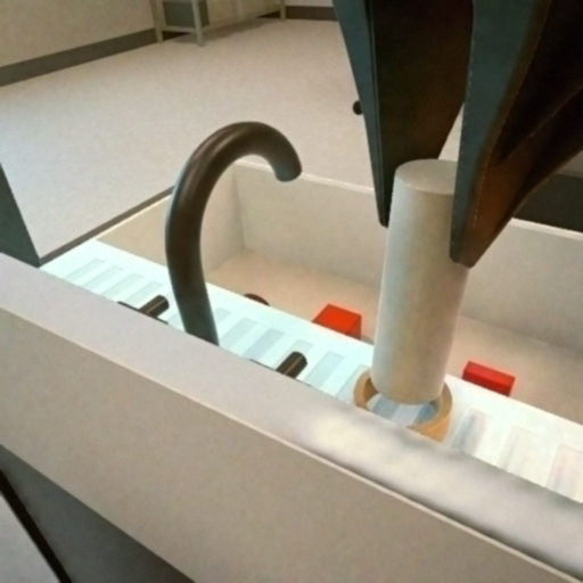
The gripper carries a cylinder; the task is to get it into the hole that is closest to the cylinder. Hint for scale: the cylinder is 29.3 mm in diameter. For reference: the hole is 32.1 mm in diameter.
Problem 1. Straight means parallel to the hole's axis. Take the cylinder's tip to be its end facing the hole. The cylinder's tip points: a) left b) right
a

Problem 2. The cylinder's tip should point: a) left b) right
b

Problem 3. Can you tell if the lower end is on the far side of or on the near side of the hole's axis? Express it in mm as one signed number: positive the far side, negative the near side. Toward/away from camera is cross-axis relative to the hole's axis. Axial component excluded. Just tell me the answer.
1.5

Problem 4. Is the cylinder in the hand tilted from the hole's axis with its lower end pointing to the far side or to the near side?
Near side

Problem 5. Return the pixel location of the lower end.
(406, 379)

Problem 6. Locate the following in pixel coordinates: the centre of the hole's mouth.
(402, 394)

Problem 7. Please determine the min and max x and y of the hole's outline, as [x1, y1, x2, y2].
[363, 367, 442, 425]

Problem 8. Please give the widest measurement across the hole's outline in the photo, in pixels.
80

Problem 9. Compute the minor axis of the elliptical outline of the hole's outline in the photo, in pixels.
57

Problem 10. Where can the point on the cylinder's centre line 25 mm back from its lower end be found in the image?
(414, 331)

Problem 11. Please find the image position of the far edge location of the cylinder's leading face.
(408, 356)

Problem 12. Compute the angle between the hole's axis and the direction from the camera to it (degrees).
43

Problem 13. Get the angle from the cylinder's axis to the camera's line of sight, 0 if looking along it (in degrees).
48

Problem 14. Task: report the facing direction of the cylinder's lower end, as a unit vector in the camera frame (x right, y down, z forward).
[-0.01, 0.83, 0.56]

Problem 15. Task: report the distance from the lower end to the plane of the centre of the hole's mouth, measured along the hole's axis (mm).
7.4

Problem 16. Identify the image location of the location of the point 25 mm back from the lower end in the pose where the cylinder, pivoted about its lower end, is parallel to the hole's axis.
(410, 333)

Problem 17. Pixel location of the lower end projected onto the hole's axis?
(403, 381)

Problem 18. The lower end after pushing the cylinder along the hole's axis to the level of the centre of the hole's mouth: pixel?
(405, 392)
